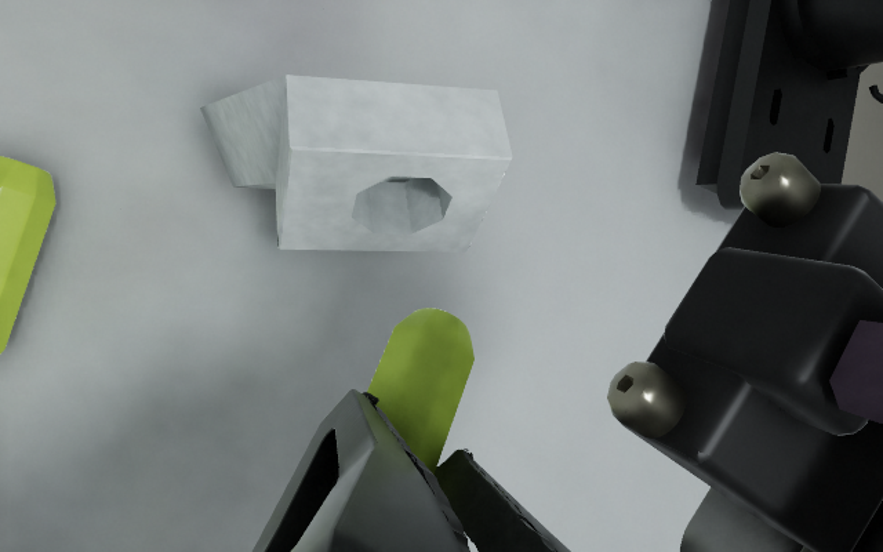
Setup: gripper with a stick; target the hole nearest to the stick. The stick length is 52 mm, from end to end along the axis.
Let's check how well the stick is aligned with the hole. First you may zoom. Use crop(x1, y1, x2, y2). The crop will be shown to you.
crop(230, 70, 670, 510)
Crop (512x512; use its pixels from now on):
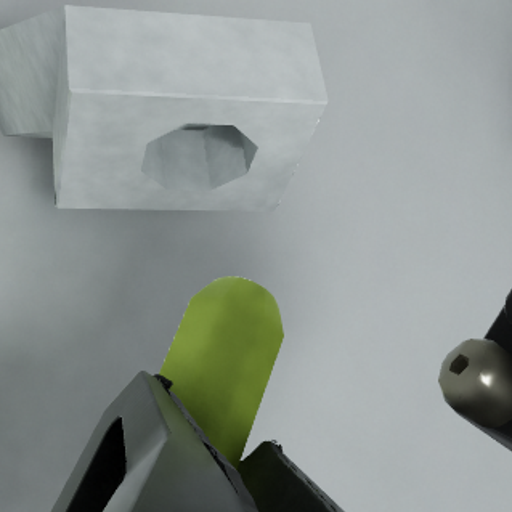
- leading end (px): [245, 294]
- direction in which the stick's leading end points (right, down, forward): [0.32, -0.79, 0.52]
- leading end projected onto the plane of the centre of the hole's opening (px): [224, 158]
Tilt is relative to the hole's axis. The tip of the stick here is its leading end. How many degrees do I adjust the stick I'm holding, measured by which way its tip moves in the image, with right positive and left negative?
-26°
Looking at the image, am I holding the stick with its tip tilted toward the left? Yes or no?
No
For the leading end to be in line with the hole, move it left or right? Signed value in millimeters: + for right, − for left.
-5
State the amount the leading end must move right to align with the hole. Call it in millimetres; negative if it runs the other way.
-5
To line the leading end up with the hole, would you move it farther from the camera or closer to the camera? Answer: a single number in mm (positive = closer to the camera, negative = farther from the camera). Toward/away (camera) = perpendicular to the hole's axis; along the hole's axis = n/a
1
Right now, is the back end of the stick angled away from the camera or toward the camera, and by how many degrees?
Toward the camera, 5 degrees
